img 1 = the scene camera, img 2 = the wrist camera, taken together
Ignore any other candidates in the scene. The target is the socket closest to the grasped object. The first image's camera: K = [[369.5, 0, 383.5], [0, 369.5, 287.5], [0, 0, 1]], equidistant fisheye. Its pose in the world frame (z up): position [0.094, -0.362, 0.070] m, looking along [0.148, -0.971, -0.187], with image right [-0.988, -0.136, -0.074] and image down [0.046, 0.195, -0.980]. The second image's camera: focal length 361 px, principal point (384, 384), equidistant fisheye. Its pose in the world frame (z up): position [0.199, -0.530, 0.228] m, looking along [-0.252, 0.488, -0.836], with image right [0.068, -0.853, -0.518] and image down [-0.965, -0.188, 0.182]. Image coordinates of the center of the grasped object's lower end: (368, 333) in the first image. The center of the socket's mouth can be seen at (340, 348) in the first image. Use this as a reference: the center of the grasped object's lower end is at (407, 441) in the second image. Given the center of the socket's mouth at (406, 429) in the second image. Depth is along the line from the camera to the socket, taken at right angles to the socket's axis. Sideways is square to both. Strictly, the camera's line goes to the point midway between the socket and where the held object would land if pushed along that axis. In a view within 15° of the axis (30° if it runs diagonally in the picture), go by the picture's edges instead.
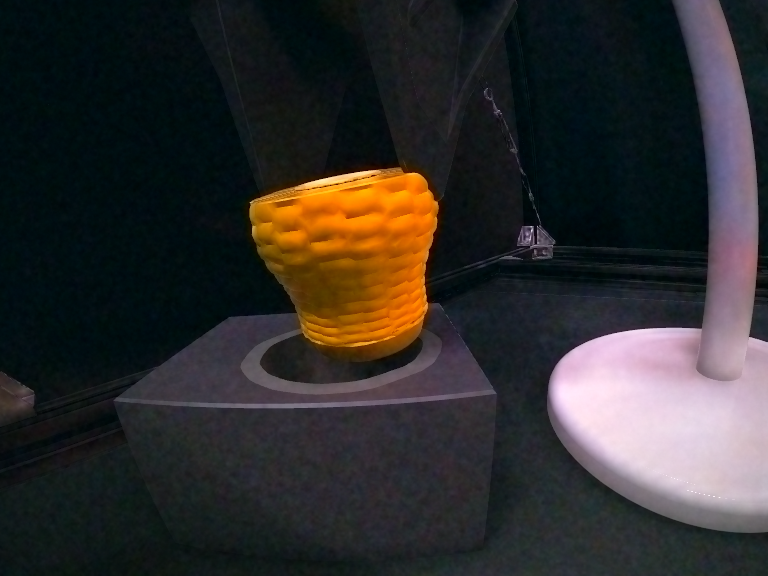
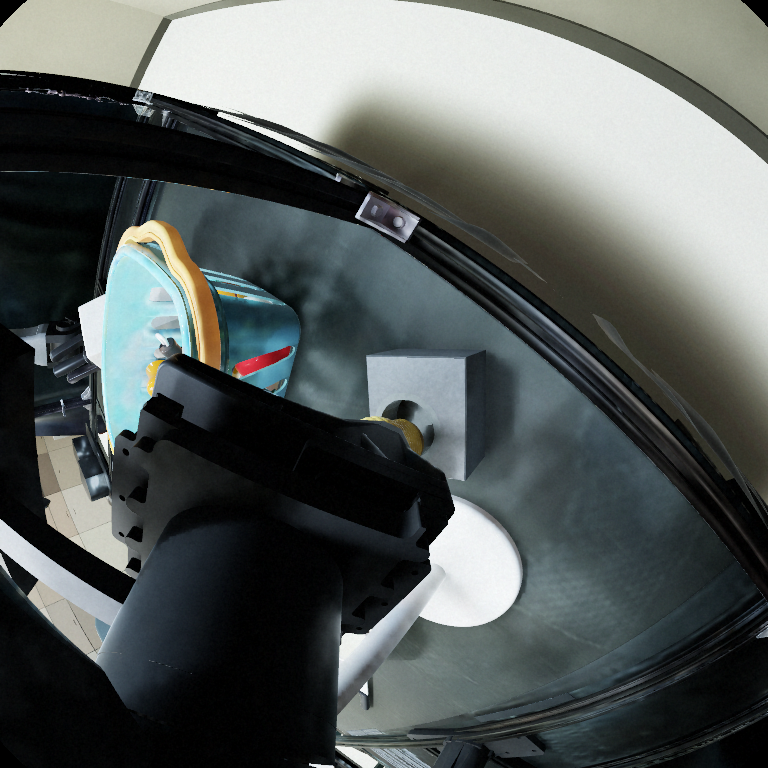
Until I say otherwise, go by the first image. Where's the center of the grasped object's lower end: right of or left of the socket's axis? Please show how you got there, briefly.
Leading end at (368, 333), socket at (340, 348)
Gap along the axis ≈ 2.6 mm
Pushed straight in, it lands at (369, 343)
Its miss has a component of 29.0 px right
Scale that way ≈ 4.3 px/mm
Offset = 29.0 / 4.3 = 6.7 mm
Final answer: right
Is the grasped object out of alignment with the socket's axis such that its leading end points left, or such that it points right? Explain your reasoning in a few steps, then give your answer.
Leading end at (368, 333)
30 mm back along its center line: (342, 205)
If it were straight, that would be at (357, 202)
The difference has a component of 15.8 px left
At about 4.68 px/mm, that's 15.8 / 4.68 = 3.4 mm
Its rear end leans asin(3.4 / 30) = 7° that way, so its leading end points right
Final answer: right
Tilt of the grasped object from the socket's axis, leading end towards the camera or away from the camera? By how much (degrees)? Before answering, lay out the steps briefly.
If it were straight, the grasped object would be seen about 72° from end-on
It's seen about 62° from end-on
Its rear end leans 72 - 62 = 10° towards the camera, so its leading end points away from the camera
Final answer: away, 10°
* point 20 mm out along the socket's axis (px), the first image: (331, 262)
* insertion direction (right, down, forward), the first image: [0.07, 0.98, 0.19]
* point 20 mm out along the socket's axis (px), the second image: (389, 439)
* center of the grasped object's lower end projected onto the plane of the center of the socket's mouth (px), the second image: (409, 439)
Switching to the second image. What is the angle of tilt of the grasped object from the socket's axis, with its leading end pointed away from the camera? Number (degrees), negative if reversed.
-6
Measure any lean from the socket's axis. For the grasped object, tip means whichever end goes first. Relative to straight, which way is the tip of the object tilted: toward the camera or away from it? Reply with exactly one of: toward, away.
toward
